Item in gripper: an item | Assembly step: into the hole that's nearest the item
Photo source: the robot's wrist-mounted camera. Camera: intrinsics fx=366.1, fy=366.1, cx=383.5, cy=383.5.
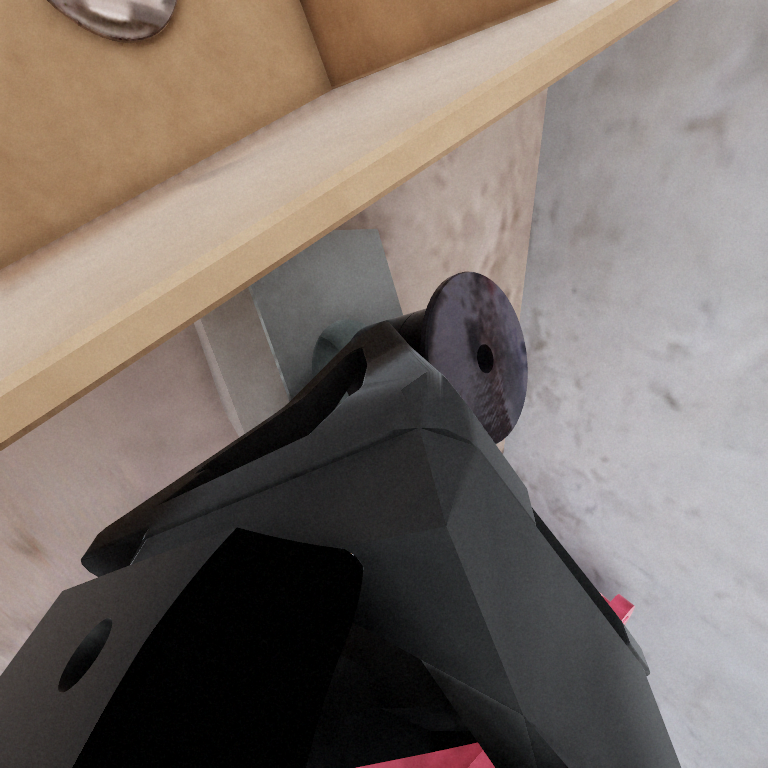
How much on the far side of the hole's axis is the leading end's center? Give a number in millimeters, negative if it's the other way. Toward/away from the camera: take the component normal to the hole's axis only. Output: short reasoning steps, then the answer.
Leading end at (380, 373), hole at (355, 370)
Gap along the axis ≈ 6.7 mm
Pushed straight in, it lands at (368, 375)
Its miss has a component of 11.1 px farther from the camera
Scale that way ≈ 2.0 px/mm
Offset = 11.1 / 2.0 = 5.6 mm
=> 5.6
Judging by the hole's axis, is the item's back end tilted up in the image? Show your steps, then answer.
Leading end at (380, 373)
30 mm back along its center line: (446, 364)
If it were straight, that would be at (449, 360)
The difference has a component of 2.8 px down in the image
At about 3.31 px/mm, that's 2.8 / 3.31 = 0.8 mm
Its back end leans asin(0.8 / 30) = 2° that way, so its leading end points up in the image
=> No
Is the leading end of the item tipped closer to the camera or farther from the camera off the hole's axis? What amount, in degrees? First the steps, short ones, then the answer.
If it were straight, the item would be seen about 45° from end-on
It's seen about 42° from end-on
Its back end leans 45 - 42 = 3° closer to the camera, so its leading end points farther from the camera
=> Farther, 3°
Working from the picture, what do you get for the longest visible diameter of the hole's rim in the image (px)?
104 px
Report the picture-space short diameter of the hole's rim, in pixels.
78 px
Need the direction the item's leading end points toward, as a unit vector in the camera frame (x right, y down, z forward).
[-0.66, 0.07, 0.74]
